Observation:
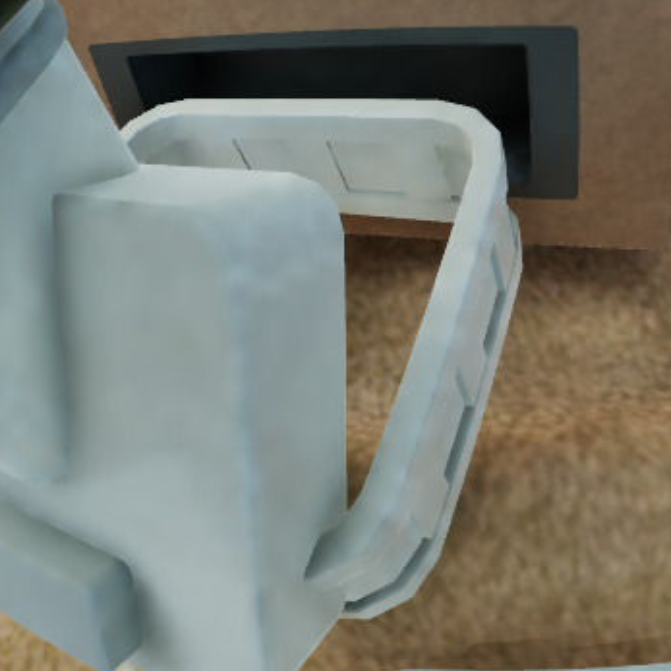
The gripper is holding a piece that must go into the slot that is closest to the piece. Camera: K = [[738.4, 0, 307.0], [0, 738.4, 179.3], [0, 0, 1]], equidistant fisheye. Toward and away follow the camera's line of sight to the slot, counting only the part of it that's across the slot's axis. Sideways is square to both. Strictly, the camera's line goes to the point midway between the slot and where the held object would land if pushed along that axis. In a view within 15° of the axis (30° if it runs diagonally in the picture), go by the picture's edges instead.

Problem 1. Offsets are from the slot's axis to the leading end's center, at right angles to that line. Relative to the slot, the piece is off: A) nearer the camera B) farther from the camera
B

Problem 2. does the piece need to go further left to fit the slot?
yes

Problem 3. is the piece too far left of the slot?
no

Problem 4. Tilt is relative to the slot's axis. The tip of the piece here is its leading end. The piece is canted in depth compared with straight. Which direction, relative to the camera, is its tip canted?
Toward the camera

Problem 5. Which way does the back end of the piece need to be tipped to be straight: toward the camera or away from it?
The back end needs to be tipped toward the camera.

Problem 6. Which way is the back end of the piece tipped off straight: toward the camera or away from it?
The back end is tipped away from the camera.

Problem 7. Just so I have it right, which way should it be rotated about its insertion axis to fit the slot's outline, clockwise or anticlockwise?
Clockwise
